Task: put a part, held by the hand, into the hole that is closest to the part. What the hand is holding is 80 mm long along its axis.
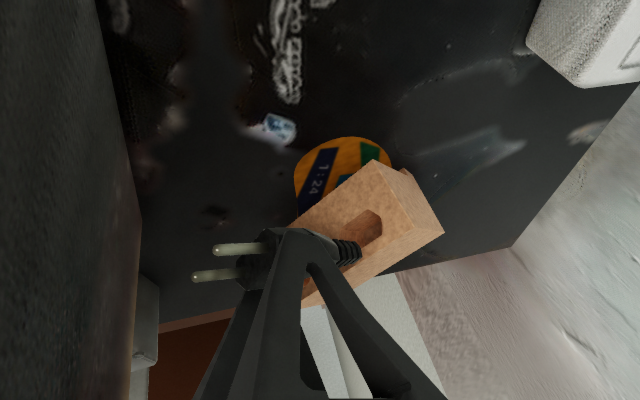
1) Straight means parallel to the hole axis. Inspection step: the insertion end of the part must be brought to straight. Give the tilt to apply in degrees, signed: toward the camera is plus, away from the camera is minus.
-12.4°
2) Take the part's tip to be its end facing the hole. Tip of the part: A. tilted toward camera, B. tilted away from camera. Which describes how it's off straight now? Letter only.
A
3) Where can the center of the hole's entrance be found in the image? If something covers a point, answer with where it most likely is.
(360,231)
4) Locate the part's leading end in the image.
(354,252)
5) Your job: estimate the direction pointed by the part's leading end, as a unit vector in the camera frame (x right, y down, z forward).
[0.72, 0.05, 0.69]
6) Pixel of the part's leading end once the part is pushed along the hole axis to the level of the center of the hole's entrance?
(355,252)
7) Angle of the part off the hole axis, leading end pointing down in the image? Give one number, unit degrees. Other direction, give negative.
-3.8
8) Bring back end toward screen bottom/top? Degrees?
Toward screen top, 3.8°
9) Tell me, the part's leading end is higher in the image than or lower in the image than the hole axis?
lower
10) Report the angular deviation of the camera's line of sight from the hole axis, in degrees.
27.6 degrees
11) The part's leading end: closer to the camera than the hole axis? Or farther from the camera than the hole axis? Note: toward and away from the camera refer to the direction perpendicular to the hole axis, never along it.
farther
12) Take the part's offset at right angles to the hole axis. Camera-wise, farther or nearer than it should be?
Farther
